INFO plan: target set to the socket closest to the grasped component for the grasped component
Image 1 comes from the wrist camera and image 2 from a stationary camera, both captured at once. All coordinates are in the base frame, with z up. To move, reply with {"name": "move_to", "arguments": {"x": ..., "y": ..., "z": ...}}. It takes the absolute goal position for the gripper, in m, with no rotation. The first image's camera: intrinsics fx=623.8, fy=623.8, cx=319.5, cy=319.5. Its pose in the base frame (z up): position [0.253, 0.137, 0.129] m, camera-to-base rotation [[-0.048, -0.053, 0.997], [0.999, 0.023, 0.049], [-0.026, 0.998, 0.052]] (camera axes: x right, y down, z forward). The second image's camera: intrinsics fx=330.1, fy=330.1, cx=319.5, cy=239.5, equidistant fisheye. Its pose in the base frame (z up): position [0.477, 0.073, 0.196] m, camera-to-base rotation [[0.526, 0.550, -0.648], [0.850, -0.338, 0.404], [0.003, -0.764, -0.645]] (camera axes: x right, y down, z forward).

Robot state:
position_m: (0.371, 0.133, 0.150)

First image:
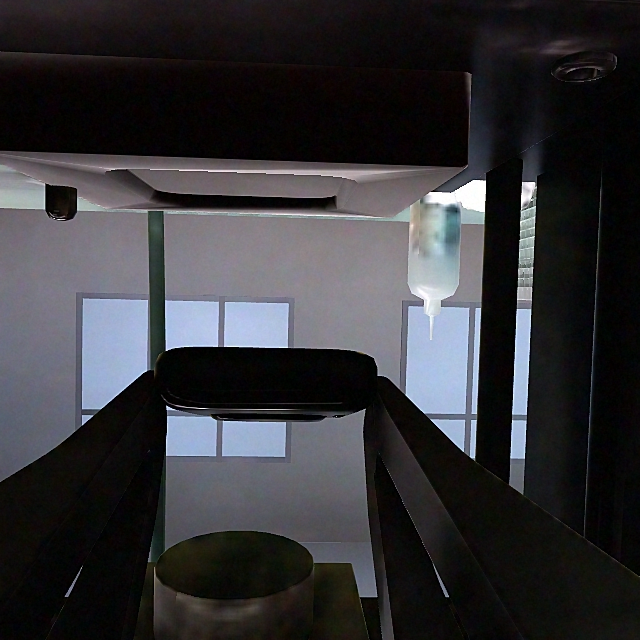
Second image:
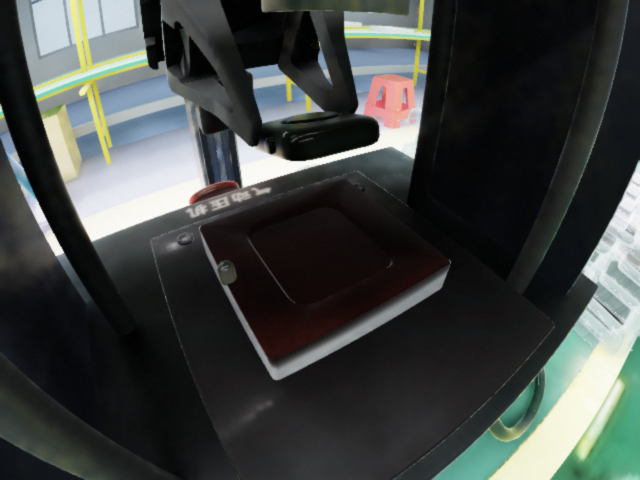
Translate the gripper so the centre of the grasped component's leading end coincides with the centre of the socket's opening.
{"name": "move_to", "arguments": {"x": 0.387, "y": 0.125, "z": 0.115}}
